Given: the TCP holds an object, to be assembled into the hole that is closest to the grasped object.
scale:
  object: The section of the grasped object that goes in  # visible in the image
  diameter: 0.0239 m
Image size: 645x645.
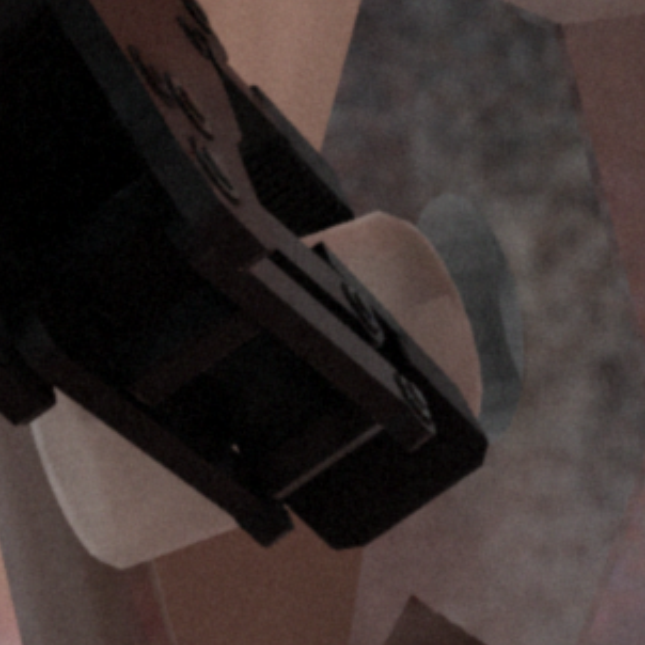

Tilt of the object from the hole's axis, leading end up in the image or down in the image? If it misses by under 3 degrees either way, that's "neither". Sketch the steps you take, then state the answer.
Leading end at [428, 324]
30 mm back along its center line: [148, 424]
If it were straight, that would be at [145, 370]
The difference has a component of 53.6 px down in the image
At about 10.54 px/mm, that's 53.6 / 10.54 = 5.1 mm
Its back end leans asin(5.1 / 30) = 10° that way, so its leading end points up in the image
=> Up
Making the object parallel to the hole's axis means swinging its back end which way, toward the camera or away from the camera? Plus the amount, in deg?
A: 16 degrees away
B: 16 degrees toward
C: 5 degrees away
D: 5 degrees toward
D
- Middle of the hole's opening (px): [463, 319]
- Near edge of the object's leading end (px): [473, 319]
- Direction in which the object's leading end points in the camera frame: [0.91, -0.32, 0.27]
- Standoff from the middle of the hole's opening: 4.1 mm
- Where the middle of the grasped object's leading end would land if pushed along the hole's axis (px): [466, 318]
